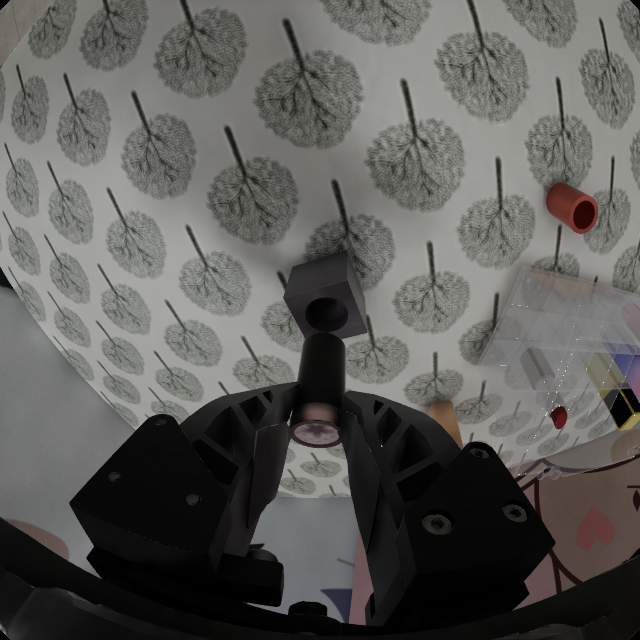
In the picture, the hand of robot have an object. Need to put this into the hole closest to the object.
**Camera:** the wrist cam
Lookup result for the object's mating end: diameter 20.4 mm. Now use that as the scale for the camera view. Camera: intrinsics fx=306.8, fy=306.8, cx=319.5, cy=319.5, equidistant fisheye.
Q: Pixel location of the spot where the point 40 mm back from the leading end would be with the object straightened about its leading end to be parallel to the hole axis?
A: (317, 421)

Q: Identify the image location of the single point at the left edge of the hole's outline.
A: (305, 313)

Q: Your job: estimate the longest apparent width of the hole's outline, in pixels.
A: 43 px

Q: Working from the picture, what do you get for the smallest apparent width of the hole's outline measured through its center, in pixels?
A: 34 px

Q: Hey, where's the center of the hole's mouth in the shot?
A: (326, 315)

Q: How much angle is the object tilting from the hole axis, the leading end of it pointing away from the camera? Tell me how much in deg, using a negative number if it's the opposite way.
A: -0.4

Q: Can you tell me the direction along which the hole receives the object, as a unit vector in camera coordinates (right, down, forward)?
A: [0.07, -0.62, 0.78]

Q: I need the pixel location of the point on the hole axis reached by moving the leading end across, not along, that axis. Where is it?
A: (324, 341)

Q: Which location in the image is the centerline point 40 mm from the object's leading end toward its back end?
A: (318, 422)

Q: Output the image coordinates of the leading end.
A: (323, 349)

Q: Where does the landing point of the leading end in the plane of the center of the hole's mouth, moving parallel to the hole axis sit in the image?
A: (326, 322)

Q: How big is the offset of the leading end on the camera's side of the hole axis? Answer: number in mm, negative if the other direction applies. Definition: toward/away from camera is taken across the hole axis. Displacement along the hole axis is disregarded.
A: -4.6
